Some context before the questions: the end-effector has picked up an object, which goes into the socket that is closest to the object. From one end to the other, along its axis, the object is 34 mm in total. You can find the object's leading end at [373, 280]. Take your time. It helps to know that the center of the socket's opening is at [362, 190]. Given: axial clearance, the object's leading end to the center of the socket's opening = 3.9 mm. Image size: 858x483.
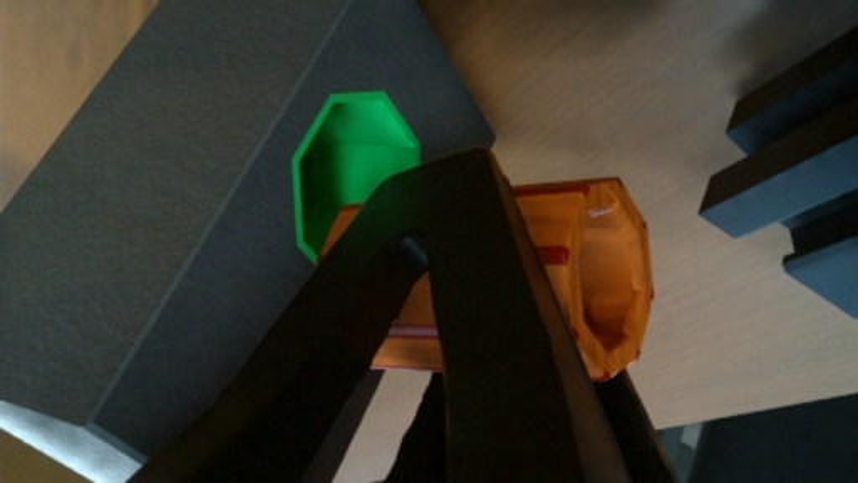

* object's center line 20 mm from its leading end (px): [503, 278]

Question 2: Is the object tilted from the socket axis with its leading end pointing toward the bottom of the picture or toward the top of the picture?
down

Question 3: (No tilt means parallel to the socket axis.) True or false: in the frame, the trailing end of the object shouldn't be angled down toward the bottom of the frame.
False
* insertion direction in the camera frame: [-0.80, -0.08, 0.59]

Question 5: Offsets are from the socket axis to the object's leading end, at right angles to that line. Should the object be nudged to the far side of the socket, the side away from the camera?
Yes
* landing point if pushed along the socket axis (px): [351, 277]

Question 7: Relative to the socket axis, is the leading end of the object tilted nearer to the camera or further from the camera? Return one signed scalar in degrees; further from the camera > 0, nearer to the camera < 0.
1.0
